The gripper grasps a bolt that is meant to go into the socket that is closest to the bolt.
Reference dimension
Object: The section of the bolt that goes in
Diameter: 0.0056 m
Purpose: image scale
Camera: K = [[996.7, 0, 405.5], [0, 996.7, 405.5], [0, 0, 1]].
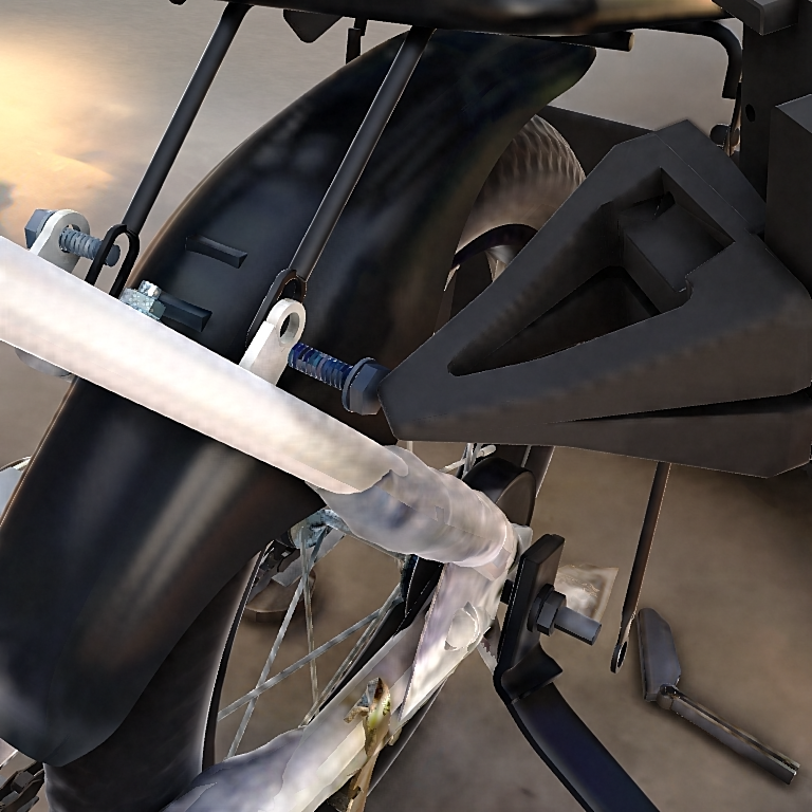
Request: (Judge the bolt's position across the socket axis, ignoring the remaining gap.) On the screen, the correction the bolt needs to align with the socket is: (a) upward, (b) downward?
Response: (a) upward
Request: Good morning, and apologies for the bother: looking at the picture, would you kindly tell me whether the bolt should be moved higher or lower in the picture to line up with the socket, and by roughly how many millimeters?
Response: Higher, by 5.0 mm
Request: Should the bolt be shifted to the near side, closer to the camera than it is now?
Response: No
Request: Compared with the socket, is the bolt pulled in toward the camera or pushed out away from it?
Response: Pulled in
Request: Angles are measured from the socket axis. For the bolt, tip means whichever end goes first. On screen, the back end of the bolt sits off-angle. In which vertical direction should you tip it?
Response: Up
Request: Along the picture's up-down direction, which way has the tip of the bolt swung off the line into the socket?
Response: Upward
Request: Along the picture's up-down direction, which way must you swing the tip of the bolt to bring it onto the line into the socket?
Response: Downward
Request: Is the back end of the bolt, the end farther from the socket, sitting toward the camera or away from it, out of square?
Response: Toward the camera
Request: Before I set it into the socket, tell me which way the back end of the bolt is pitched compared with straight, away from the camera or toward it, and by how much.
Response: Toward the camera by 3°
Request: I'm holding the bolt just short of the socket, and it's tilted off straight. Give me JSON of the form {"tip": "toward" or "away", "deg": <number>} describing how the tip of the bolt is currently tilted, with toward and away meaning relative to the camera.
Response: {"tip": "away", "deg": 3}
